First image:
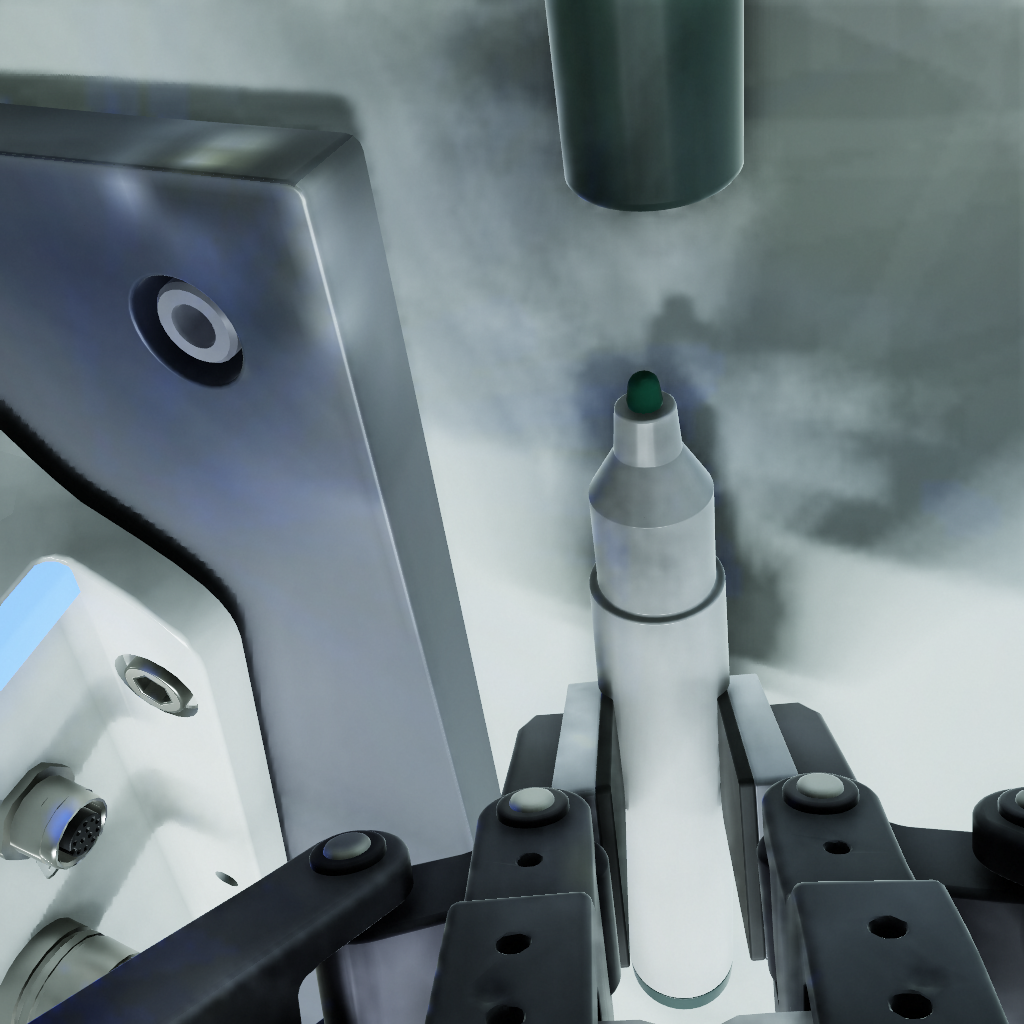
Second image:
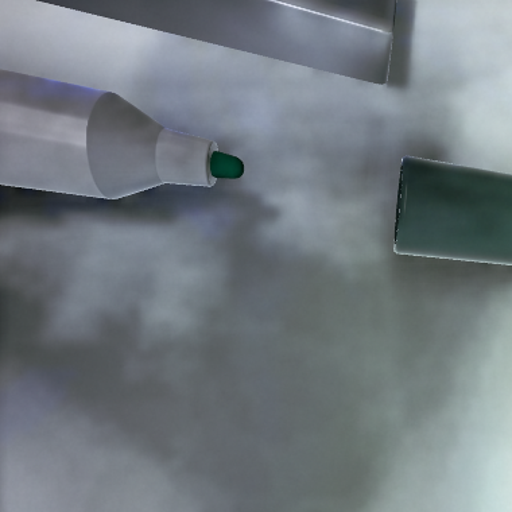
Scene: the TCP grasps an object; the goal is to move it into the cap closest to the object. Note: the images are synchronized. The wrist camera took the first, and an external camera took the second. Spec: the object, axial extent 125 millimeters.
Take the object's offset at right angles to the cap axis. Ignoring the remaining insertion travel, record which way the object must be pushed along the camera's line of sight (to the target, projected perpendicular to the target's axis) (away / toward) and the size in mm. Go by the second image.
Toward, 0.7 mm

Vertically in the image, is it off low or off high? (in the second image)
High

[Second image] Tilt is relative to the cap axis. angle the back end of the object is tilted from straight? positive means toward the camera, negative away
+4°

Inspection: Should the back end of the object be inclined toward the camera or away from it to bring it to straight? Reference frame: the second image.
The back end should be inclined 4° away from the camera.
